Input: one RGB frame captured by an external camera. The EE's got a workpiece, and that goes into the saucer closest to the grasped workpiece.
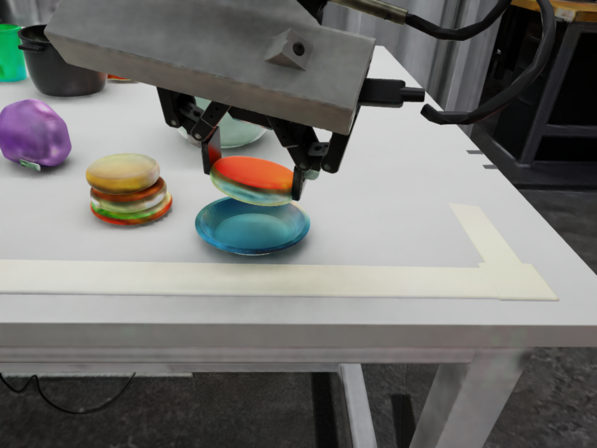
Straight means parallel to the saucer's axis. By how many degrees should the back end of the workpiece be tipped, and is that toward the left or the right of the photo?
10°, toward the left.

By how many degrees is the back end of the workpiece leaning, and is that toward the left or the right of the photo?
10°, toward the right.

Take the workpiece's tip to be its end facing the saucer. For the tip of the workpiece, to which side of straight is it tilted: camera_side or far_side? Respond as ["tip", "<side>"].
["tip", "camera_side"]

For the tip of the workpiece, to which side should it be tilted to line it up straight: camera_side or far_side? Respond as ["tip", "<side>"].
["tip", "far_side"]

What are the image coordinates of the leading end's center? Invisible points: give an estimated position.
(253, 190)

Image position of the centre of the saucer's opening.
(253, 219)

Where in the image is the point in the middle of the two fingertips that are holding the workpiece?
(254, 185)

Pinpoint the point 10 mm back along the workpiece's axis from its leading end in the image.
(255, 179)

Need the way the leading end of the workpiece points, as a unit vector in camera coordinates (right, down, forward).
[-0.22, 0.88, 0.42]

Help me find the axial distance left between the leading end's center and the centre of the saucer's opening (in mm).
29.5 mm

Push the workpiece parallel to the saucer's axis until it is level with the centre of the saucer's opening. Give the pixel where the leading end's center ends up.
(253, 219)

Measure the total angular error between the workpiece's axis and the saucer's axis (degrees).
12°
